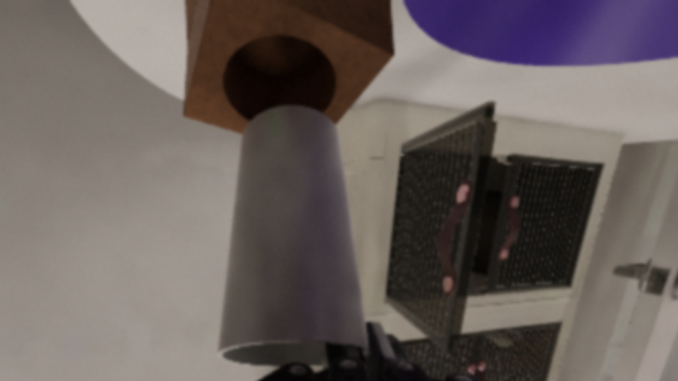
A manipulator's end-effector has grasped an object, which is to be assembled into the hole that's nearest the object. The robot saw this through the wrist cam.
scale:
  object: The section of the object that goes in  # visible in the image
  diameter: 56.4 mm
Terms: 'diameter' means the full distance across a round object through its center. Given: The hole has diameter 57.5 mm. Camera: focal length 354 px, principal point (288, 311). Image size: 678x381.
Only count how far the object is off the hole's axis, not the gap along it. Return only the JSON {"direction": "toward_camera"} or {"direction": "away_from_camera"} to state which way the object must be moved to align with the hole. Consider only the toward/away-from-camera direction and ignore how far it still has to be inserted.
{"direction": "toward_camera"}
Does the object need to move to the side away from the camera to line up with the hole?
No
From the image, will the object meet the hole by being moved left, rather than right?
Yes
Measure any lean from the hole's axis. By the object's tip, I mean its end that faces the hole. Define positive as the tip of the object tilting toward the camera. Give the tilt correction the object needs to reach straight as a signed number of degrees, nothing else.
6
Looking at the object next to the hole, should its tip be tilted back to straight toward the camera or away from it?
Its tip should be tilted back toward the camera.
